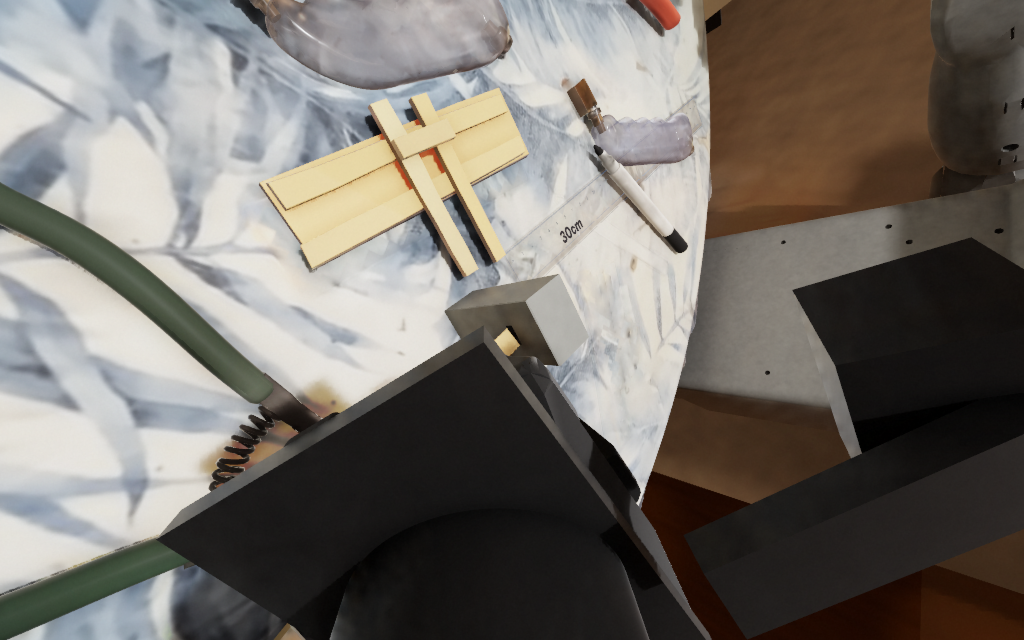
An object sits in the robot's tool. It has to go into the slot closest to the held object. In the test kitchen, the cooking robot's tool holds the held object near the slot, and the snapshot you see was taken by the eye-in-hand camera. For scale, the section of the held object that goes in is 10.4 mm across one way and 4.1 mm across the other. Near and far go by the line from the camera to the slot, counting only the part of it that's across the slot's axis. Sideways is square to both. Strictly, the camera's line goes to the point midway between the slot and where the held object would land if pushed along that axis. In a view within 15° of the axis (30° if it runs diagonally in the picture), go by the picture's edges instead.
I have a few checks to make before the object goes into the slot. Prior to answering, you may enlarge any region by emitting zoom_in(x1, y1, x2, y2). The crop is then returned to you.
zoom_in(460, 290, 560, 390)
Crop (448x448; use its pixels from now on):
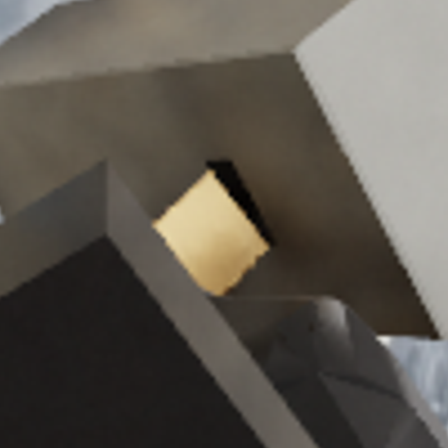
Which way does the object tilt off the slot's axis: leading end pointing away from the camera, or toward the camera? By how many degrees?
Toward, 7.9 degrees
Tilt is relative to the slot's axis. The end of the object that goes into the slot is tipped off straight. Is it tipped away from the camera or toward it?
toward
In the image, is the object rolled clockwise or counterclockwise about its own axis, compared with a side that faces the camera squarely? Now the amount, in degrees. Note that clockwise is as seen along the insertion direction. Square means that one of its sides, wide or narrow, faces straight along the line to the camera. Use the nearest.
Clockwise, 4.3 degrees
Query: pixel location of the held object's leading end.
[239, 210]
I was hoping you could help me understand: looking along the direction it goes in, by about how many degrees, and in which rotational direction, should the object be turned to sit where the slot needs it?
20.1° clockwise
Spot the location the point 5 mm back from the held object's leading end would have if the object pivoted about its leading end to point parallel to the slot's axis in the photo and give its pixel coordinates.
[207, 237]
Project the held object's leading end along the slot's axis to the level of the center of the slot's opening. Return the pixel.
[244, 205]
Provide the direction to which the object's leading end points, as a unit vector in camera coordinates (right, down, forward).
[0.67, -0.63, 0.40]
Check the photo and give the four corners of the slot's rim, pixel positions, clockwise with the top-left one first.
[204, 160], [230, 159], [278, 247], [251, 246]
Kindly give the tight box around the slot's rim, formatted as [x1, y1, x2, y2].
[204, 159, 278, 247]
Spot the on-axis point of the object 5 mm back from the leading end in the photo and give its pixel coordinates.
[207, 241]
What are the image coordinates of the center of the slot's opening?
[241, 203]
